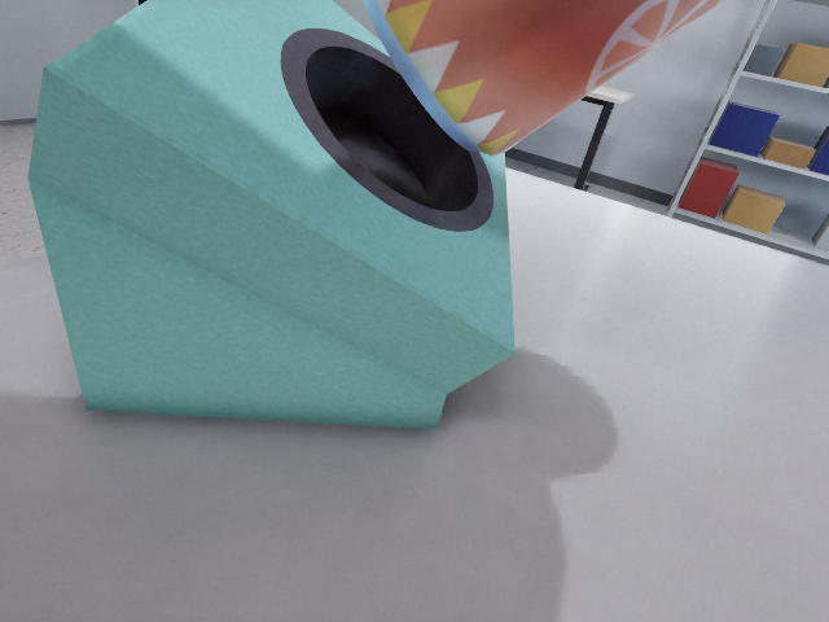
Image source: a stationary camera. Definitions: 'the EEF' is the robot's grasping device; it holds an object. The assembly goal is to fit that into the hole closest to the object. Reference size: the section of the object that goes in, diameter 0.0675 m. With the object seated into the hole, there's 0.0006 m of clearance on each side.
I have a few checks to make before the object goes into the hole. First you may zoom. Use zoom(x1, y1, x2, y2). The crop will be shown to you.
zoom(170, 0, 520, 350)
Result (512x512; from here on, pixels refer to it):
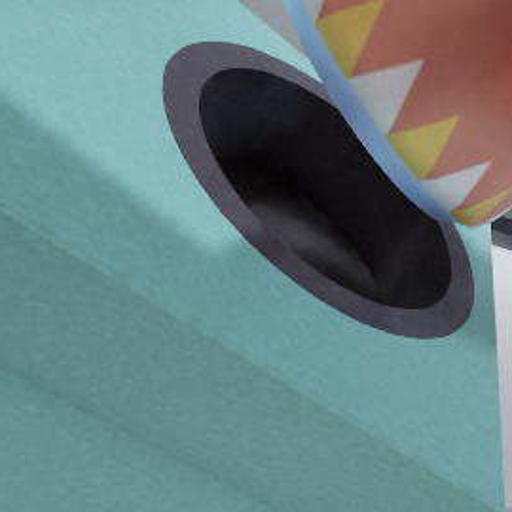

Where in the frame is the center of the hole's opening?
(338, 185)

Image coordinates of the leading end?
(369, 106)

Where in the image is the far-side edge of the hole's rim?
(373, 138)

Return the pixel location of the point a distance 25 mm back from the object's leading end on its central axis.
(472, 19)

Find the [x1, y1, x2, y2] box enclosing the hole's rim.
[199, 68, 451, 308]

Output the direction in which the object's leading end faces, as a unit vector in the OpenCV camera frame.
[-0.78, 0.45, 0.43]

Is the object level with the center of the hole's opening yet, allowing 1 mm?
no

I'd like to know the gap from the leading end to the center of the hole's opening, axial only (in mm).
17.9 mm

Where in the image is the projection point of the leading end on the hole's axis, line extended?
(388, 123)

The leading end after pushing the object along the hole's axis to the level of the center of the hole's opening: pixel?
(320, 170)

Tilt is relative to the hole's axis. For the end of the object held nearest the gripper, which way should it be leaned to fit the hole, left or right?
left

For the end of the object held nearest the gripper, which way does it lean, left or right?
right

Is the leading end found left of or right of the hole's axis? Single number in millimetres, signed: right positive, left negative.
-5.2

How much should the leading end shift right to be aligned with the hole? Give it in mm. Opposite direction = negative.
+5.2

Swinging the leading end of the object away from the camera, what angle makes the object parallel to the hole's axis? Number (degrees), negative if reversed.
+10

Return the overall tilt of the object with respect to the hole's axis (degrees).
16°
